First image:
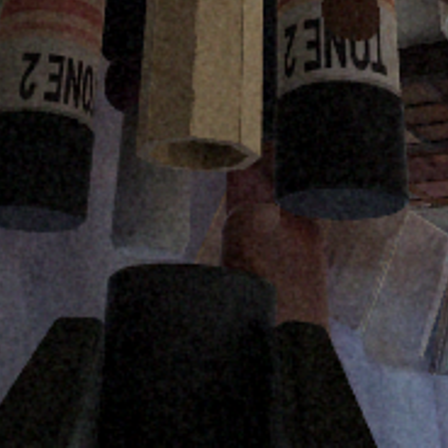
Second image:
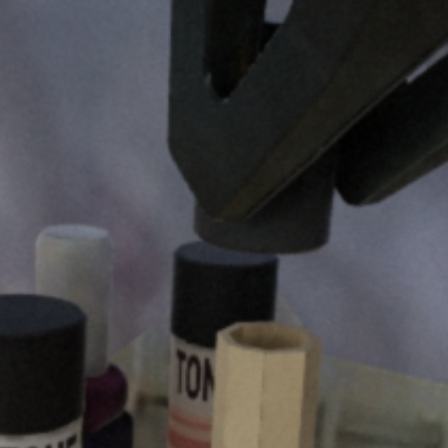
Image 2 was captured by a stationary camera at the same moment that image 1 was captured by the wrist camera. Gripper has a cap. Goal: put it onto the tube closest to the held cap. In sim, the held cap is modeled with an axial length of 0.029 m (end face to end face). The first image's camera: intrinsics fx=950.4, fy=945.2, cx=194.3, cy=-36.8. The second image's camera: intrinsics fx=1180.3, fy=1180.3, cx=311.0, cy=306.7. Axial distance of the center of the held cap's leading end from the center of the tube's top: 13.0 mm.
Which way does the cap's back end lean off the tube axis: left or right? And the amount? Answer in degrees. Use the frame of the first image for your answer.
1° left

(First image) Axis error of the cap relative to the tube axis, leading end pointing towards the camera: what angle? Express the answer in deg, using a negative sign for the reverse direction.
-1

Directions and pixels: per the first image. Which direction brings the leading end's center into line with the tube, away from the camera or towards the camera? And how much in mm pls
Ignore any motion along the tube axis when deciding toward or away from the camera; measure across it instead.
3.6 mm towards

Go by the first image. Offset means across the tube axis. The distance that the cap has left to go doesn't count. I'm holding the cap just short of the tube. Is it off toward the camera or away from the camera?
It's off away from the camera.
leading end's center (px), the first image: (192, 279)
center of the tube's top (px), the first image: (198, 156)
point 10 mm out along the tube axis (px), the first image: (194, 245)
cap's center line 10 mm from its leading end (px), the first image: (186, 377)
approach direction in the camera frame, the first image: [0.04, -0.88, 0.47]
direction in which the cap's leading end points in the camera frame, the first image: [0.06, -0.87, 0.48]
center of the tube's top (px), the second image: (269, 336)
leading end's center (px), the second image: (260, 238)
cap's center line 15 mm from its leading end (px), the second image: (270, 127)
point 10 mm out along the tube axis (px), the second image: (274, 265)
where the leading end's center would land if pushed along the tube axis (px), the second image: (254, 328)
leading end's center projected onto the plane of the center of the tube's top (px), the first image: (197, 165)

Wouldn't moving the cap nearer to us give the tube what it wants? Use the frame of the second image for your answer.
Yes

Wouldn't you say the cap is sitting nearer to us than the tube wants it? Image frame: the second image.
No
